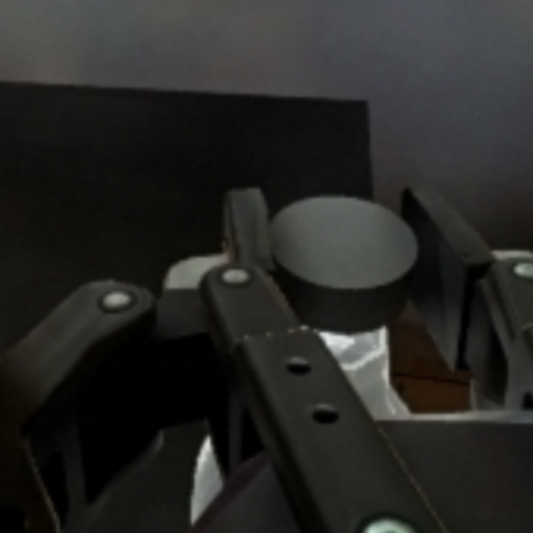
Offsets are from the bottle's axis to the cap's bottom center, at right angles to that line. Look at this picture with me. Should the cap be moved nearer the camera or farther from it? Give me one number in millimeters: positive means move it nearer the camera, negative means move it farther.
+4 mm
